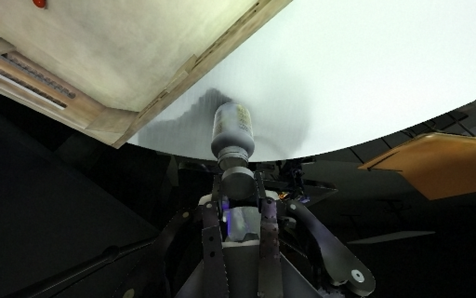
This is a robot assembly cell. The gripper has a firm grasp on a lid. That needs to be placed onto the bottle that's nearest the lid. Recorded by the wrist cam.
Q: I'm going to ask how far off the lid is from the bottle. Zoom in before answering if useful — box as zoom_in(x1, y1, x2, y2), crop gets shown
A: zoom_in(190, 120, 290, 220)
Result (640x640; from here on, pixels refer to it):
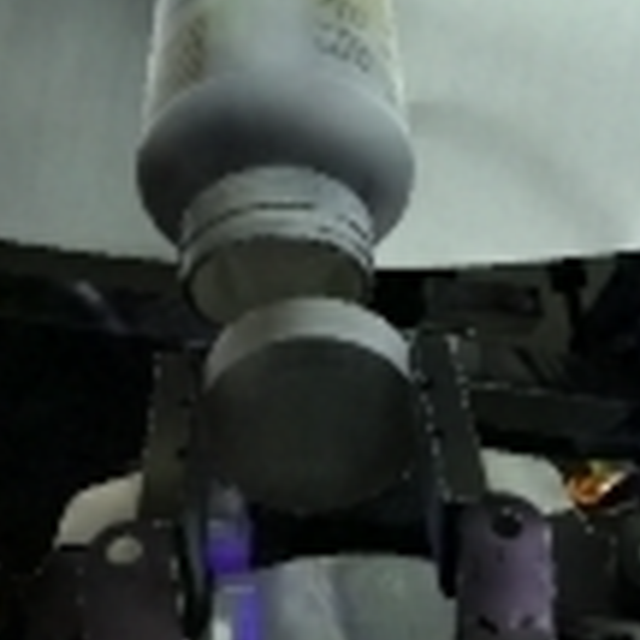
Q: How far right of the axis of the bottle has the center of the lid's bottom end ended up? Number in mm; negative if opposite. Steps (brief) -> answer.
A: Leading end at [309, 388], bottle at [277, 292]
Gap along the axis ≈ 12.8 mm
Pushed straight on, it lands at [307, 328]
Its miss has a component of 29.1 px right
Scale that way ≈ 5.29 px/mm
Offset = 29.1 / 5.29 = 5.5 mm
Answer: +5.5
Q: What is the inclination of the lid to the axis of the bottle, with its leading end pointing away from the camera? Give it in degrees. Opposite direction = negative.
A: +22
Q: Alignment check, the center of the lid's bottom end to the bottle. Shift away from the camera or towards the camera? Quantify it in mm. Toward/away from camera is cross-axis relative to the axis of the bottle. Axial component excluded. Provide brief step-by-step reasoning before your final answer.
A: Leading end at [309, 388], bottle at [277, 292]
Gap along the axis ≈ 12.8 mm
Pushed straight on, it lands at [307, 328]
Its miss has a component of 37.1 px away from the camera
Scale that way ≈ 2.97 px/mm
Offset = 37.1 / 2.97 = 12.5 mm
Answer: Towards, 12.5 mm
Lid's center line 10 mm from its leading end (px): [311, 425]
